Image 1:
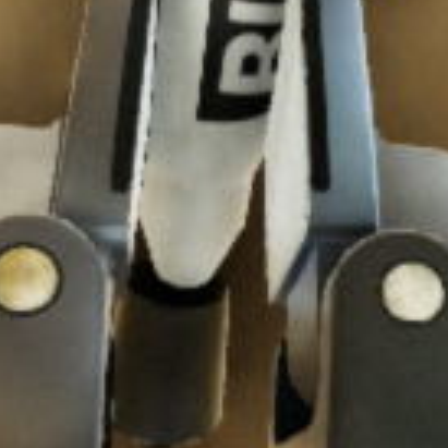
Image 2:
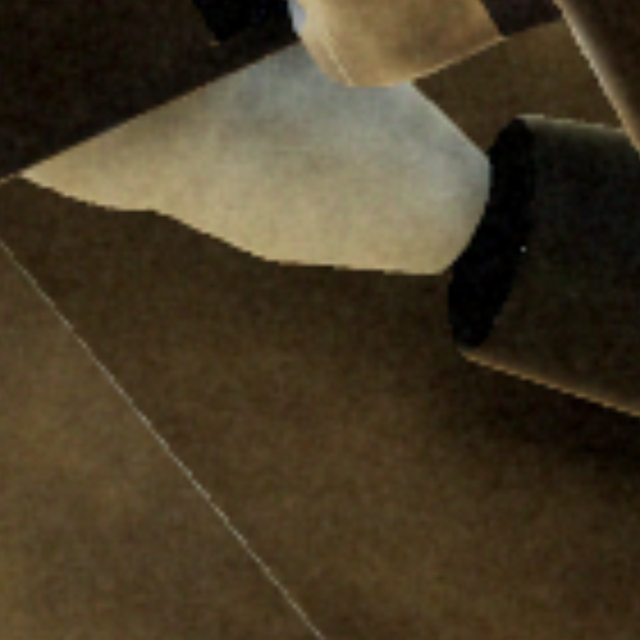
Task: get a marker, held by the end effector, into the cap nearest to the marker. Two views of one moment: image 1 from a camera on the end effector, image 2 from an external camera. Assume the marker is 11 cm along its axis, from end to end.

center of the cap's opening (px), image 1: (175, 283)
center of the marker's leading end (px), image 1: (184, 268)
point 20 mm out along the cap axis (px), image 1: (193, 151)
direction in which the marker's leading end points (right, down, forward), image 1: [-0.10, 0.92, 0.38]
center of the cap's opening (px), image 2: (495, 236)
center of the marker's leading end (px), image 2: (453, 213)
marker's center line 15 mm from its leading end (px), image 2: (243, 116)
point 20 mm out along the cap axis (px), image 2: (181, 161)
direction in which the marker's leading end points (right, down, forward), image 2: [0.87, 0.38, 0.31]
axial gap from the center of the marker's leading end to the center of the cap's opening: 2.7 mm
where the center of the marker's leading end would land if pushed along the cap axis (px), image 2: (495, 223)
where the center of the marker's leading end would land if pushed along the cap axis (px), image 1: (182, 285)
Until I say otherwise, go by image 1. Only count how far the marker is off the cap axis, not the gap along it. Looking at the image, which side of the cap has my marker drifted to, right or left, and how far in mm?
Right, 0.9 mm
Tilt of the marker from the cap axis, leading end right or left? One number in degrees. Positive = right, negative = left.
0.4
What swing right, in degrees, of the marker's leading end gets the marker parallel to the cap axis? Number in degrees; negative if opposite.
-0.4
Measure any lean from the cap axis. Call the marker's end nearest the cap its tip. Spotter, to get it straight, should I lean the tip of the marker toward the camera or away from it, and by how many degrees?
Toward the camera, 13.5°
